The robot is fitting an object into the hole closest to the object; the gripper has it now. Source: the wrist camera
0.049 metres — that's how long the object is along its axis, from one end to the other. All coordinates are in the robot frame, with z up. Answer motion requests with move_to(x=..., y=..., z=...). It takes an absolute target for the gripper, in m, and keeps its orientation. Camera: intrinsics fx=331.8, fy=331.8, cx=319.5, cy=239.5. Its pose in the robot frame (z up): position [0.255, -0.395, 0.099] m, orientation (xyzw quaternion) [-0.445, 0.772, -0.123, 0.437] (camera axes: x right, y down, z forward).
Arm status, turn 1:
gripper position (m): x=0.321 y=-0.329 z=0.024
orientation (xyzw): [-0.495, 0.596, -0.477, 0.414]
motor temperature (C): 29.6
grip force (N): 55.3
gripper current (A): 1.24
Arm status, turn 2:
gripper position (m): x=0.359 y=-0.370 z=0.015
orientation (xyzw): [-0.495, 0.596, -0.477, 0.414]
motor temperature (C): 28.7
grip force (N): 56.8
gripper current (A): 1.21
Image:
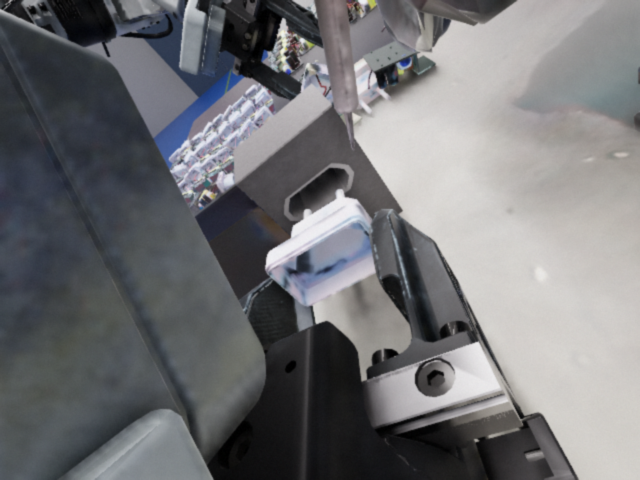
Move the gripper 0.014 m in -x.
move_to(x=0.345, y=-0.370, z=0.015)
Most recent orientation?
[-0.495, 0.596, -0.477, 0.414]
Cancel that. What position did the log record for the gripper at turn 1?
x=0.321 y=-0.329 z=0.024
